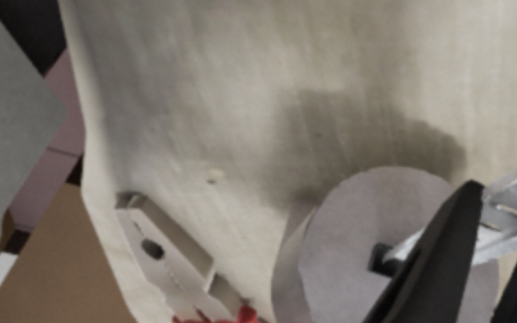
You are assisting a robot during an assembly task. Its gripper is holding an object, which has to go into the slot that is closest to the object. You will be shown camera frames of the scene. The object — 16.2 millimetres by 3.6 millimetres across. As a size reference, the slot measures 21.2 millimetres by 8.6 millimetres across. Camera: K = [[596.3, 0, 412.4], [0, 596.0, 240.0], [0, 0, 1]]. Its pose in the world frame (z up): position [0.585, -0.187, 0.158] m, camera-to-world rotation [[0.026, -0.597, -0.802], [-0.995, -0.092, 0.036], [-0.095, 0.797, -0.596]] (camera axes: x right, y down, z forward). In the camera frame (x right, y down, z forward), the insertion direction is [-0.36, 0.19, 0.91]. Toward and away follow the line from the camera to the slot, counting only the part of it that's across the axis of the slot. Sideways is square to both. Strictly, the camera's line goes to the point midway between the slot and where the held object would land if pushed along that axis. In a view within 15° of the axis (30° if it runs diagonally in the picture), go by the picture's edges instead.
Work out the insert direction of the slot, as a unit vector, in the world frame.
[-0.86, 0.37, -0.35]

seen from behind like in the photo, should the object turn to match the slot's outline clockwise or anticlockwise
anticlockwise

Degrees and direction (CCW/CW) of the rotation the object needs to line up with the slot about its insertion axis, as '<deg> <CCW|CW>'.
4 CCW

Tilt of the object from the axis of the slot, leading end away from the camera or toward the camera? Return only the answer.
away

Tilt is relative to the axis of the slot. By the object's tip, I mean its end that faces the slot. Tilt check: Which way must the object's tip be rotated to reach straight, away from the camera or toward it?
The tip must be rotated 6° toward the camera.

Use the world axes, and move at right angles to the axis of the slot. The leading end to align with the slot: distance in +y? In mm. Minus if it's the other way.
0.1

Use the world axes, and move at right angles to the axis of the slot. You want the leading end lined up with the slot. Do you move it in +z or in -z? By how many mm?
0.2 mm +z

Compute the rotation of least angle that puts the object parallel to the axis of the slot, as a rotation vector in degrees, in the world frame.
[3, 3, -5]
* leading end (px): (407, 267)
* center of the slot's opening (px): (406, 268)
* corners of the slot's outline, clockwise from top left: (378, 244), (439, 265), (432, 291), (371, 270)
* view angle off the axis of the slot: 22°
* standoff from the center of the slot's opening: 0.9 mm
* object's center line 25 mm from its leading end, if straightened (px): (439, 252)
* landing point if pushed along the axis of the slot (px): (406, 267)
